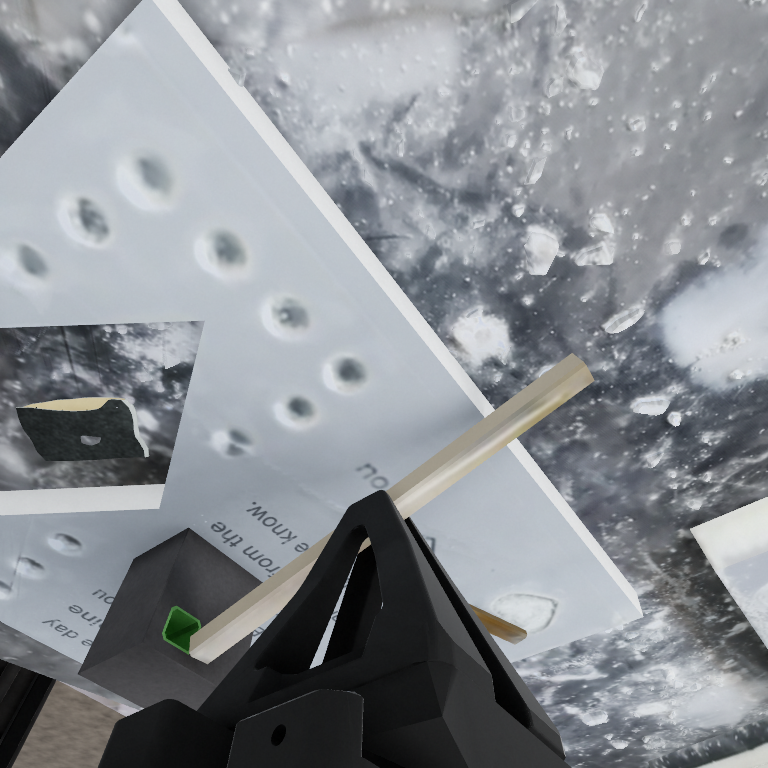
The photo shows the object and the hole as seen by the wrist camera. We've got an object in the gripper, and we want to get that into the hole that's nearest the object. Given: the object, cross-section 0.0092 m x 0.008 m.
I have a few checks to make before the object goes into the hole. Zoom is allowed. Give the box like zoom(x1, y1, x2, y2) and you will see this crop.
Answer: zoom(120, 580, 280, 740)
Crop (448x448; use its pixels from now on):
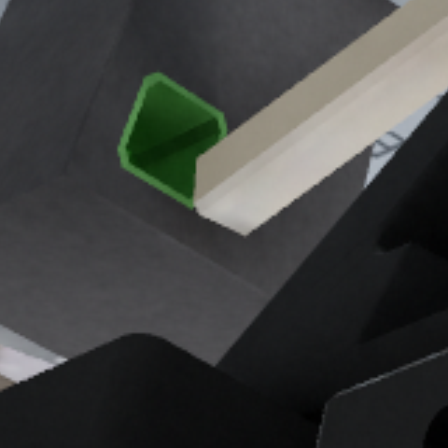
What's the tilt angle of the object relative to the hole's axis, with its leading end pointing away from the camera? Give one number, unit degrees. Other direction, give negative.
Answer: -11
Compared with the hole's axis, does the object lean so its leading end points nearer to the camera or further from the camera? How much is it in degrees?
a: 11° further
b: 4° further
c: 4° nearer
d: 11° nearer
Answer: d
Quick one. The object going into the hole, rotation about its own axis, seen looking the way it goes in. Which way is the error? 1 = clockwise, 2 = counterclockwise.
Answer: 2
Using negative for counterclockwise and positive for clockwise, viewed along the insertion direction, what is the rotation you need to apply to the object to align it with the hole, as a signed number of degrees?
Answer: +6°
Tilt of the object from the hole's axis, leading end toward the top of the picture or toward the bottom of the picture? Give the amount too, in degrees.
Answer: Down, 10°
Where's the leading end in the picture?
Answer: (223, 195)
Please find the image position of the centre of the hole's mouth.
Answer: (174, 139)
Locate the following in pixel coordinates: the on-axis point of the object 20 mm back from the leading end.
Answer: (349, 102)
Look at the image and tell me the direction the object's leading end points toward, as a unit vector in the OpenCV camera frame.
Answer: [-0.79, 0.61, 0.10]
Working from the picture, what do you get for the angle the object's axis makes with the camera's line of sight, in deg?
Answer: 54°
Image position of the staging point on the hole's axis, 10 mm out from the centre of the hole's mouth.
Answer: (231, 112)
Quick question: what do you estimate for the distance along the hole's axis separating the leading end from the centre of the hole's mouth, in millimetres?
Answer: 4 mm
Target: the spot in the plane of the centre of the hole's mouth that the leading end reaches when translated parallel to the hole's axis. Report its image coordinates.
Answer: (199, 206)
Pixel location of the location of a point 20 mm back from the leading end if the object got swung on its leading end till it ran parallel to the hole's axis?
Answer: (342, 141)
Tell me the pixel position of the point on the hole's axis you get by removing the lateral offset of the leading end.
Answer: (198, 127)
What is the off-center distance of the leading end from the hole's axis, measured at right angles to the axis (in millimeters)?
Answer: 8 mm
